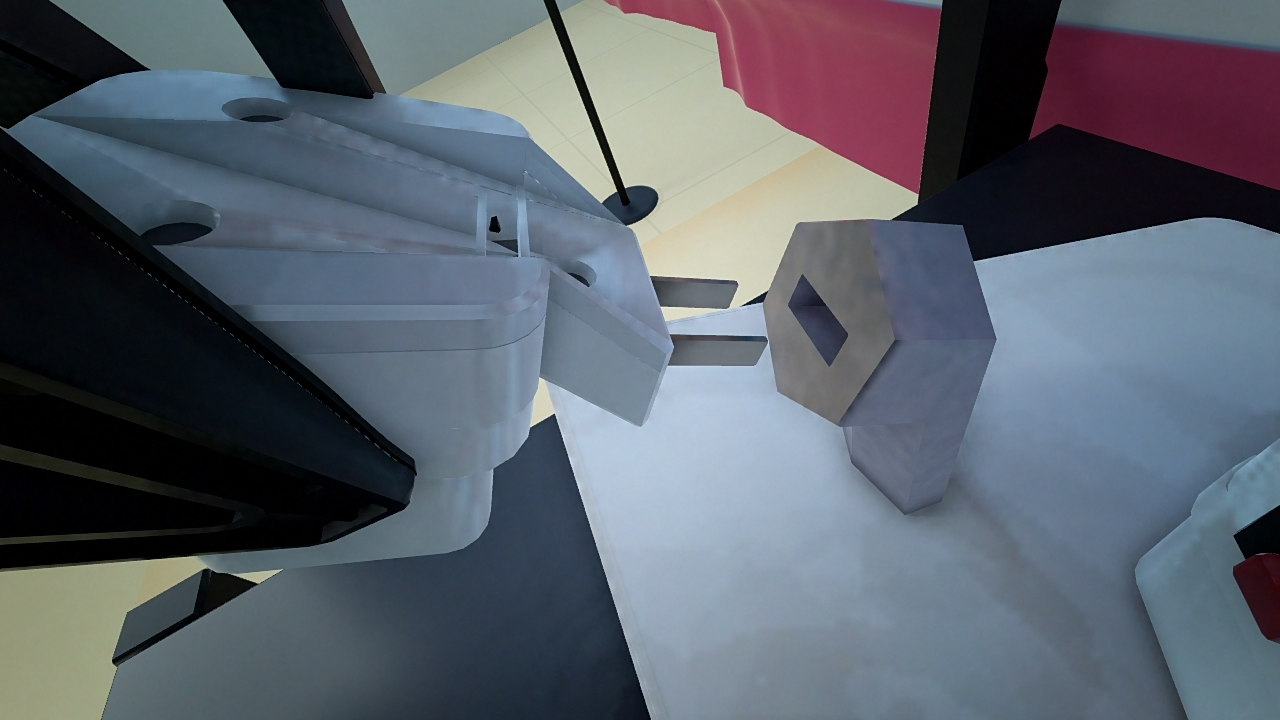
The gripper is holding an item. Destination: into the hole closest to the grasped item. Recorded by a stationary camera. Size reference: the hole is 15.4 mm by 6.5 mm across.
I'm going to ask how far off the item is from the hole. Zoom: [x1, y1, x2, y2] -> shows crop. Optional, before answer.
[290, 80, 850, 640]
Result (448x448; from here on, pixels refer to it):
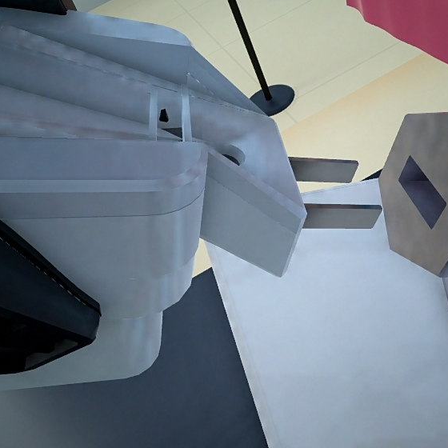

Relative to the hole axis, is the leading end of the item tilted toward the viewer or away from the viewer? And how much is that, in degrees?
away, 1 deg

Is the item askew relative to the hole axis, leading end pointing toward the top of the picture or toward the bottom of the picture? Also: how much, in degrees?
down, 1 deg

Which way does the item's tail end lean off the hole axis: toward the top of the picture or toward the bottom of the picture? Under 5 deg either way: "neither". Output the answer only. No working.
neither

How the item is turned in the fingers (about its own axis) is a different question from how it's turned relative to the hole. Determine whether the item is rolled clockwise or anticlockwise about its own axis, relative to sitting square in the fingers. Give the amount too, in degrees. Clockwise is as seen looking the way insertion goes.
anticlockwise, 6 deg

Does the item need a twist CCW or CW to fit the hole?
It needs a 3° twist CCW.

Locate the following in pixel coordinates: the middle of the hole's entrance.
(420, 190)

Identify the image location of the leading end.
(365, 193)

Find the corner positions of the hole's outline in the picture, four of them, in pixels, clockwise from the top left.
(409, 154), (447, 203), (431, 230), (397, 180)

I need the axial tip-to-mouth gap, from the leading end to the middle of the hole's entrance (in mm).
11.8 mm

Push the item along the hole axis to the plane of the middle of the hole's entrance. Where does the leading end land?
(419, 193)

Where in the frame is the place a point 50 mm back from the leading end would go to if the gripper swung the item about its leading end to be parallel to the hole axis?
(72, 192)

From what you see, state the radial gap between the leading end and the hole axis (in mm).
0.6 mm
